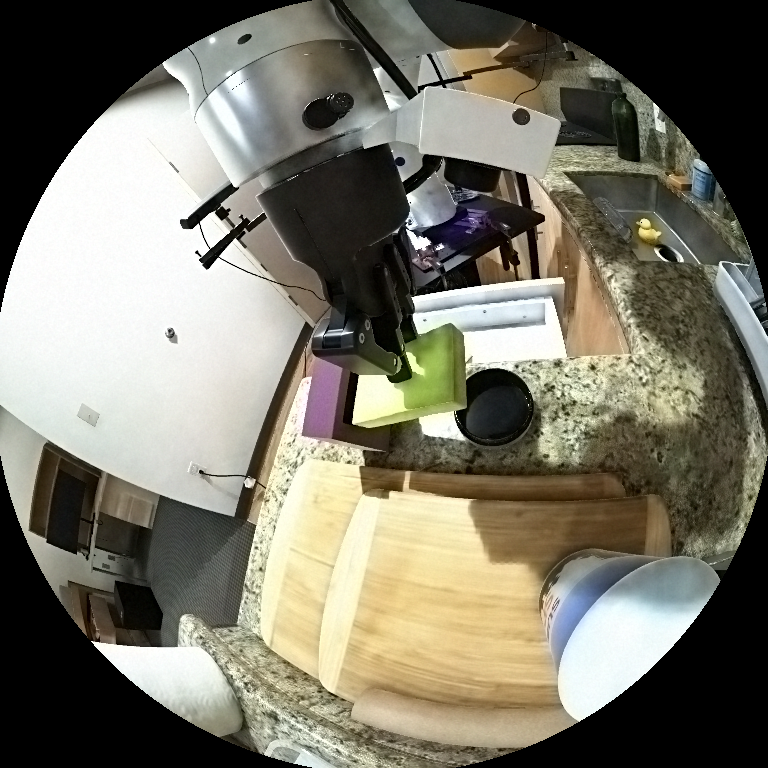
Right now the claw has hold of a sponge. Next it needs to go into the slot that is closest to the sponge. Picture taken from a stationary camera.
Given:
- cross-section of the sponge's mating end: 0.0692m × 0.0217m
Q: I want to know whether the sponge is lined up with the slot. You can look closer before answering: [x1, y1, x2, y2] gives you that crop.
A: [320, 290, 510, 480]
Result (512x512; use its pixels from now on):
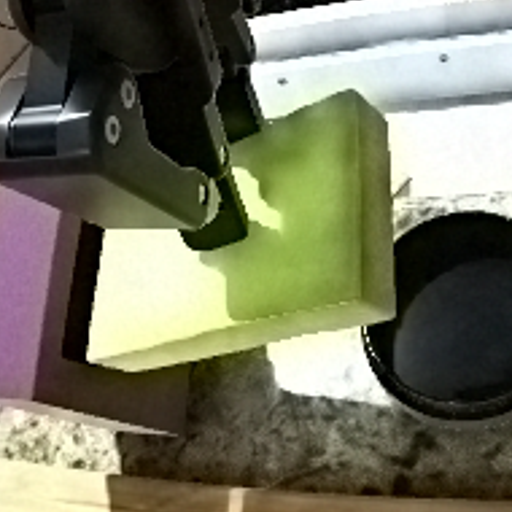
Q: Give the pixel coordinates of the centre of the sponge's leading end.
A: [117, 283]
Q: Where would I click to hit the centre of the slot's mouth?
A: [94, 271]
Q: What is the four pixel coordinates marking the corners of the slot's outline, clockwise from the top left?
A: [88, 170], [123, 196], [100, 370], [60, 357]
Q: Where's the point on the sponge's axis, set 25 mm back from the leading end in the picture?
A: [161, 269]
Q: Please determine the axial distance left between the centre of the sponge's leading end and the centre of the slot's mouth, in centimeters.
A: 1.13 cm
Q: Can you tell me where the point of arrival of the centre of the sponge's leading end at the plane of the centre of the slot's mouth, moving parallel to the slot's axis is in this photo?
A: [92, 284]
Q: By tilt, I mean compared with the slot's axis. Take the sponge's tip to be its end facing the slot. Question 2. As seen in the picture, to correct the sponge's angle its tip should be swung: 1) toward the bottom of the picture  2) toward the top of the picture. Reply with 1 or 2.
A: 2
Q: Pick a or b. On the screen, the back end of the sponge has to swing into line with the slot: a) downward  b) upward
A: a
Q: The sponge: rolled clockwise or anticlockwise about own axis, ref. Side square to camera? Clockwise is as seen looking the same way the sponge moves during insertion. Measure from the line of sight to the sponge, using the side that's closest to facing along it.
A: clockwise
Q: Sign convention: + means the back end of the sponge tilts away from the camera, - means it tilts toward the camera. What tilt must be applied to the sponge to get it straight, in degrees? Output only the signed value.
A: +17.1
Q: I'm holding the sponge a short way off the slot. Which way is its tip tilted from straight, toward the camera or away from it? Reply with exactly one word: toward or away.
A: away
